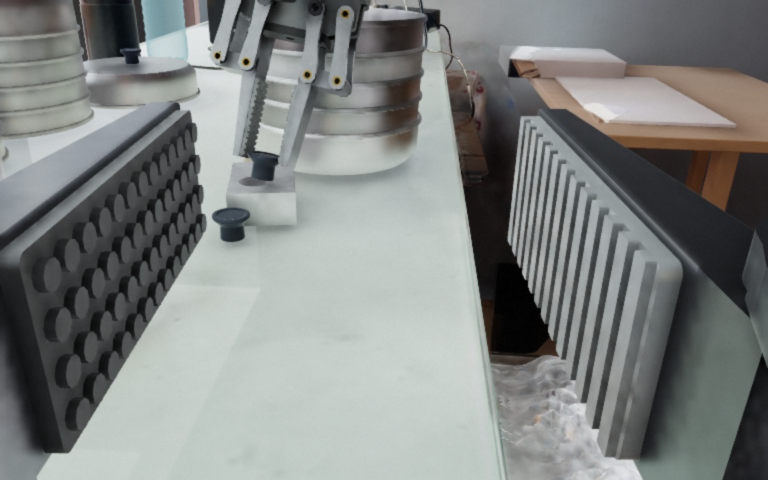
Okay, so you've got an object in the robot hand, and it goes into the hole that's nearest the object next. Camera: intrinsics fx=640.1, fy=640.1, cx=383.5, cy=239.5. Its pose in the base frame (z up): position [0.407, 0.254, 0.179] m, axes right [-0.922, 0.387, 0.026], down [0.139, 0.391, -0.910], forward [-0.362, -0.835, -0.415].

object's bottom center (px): [262, 178]
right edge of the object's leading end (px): [273, 180]
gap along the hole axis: 5 mm
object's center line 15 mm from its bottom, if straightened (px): [260, 157]
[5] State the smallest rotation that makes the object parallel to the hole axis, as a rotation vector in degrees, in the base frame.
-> [-5, 13, 0]
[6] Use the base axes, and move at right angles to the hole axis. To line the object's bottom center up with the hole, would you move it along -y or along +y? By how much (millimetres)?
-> -y, 11 mm
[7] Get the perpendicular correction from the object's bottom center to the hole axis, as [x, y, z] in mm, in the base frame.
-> [3.7, -10.5, 0.0]
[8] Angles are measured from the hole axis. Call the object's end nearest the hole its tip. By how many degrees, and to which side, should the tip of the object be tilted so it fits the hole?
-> 12° to the right
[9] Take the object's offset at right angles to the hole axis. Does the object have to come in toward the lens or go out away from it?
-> out
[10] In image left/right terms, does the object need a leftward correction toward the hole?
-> Yes
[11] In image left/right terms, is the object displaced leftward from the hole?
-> No
